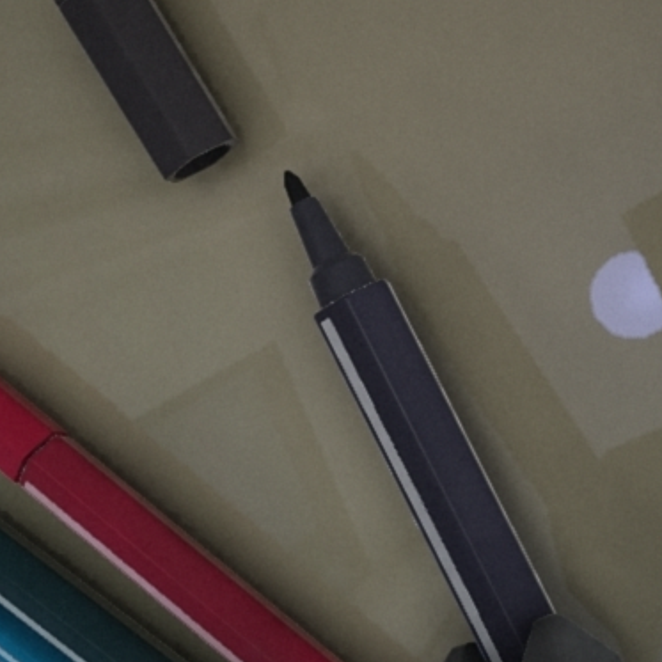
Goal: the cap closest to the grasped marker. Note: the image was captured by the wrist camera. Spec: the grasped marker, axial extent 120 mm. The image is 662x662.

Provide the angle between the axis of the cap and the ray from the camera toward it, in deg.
78
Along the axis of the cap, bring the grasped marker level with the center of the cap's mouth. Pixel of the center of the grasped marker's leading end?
(252, 114)
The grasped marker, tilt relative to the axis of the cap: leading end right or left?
right
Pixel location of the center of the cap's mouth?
(202, 161)
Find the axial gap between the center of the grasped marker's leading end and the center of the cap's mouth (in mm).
8
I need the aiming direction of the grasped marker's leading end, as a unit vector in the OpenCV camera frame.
[-0.45, -0.89, 0.01]
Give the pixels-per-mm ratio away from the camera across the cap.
1.7
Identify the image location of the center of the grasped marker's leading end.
(285, 169)
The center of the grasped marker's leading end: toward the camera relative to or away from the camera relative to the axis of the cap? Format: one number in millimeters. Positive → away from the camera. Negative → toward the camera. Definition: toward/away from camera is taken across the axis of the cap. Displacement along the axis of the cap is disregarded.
-9
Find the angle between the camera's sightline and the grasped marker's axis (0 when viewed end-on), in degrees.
75
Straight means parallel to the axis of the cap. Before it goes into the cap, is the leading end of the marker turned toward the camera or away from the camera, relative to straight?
away
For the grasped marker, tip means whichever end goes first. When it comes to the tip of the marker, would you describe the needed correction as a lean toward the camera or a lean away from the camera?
Toward
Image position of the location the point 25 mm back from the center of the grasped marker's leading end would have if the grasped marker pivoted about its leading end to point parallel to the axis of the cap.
(391, 345)
